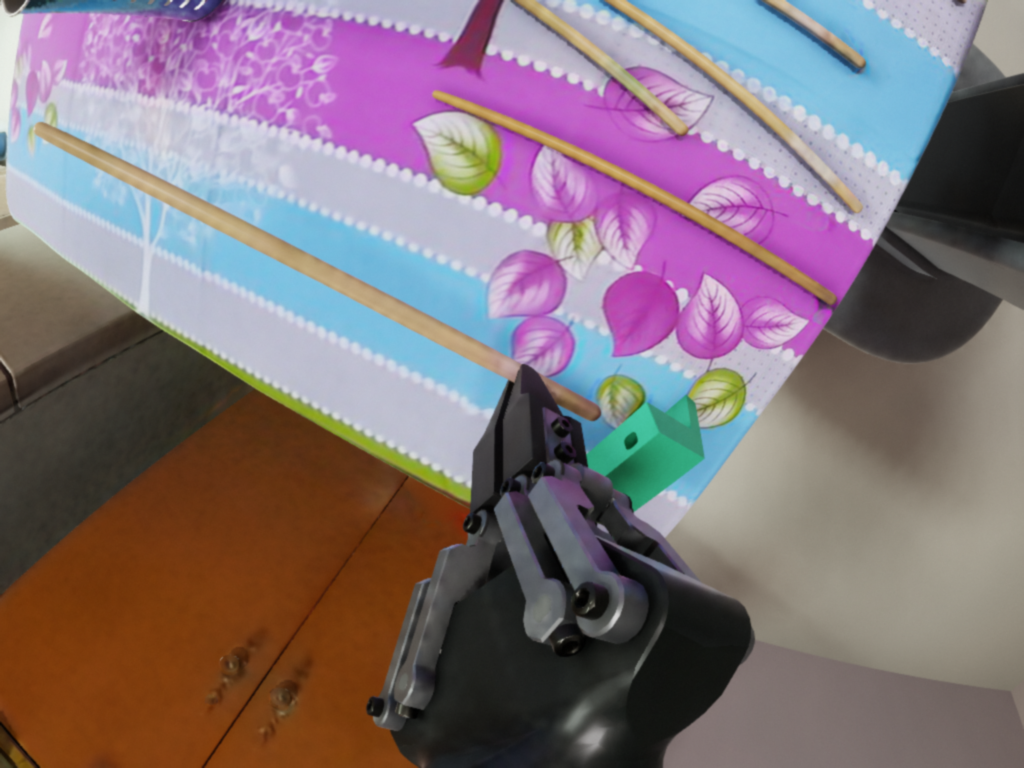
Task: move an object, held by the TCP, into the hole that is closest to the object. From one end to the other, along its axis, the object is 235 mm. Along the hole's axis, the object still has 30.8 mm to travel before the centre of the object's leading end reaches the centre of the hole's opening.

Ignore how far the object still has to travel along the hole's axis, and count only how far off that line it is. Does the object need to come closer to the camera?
No.

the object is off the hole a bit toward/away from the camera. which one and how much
toward, 9.7 mm

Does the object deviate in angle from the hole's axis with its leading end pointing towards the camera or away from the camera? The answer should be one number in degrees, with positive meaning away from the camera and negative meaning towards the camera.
-1
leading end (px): (598, 415)
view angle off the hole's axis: 48°
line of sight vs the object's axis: 54°
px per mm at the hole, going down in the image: 2.2
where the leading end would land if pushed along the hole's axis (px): (647, 441)
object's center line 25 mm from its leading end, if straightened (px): (550, 389)
